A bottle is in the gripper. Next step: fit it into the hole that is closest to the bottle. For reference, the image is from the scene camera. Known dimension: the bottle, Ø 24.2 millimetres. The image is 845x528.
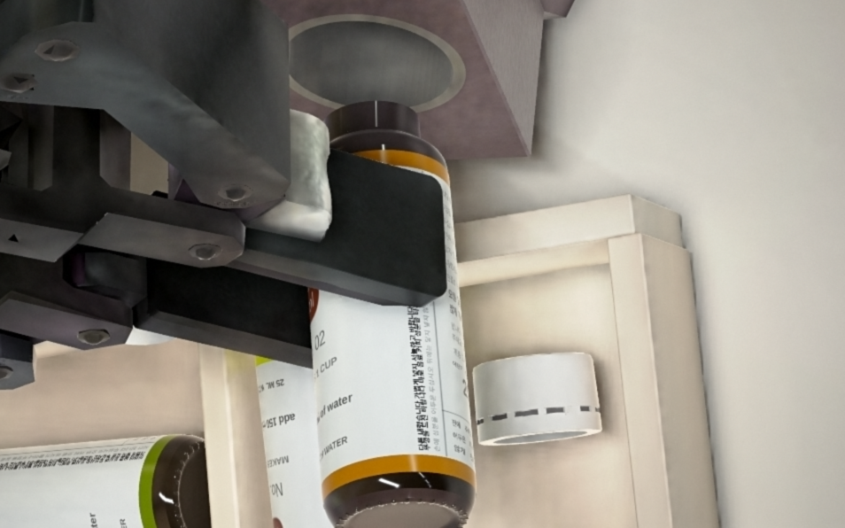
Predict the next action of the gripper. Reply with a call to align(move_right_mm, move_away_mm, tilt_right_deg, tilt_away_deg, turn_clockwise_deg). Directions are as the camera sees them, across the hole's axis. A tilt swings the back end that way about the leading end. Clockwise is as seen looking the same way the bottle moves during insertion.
align(-1.5, -0.6, -10, -2, 0)
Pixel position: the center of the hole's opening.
(368, 66)
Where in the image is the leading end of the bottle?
(370, 123)
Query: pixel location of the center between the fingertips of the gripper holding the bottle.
(384, 276)
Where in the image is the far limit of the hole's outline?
(363, 108)
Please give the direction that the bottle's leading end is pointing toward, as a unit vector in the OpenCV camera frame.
[-0.08, -0.90, 0.42]
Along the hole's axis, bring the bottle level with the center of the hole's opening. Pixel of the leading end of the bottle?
(377, 69)
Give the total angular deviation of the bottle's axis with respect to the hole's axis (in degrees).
10 deg
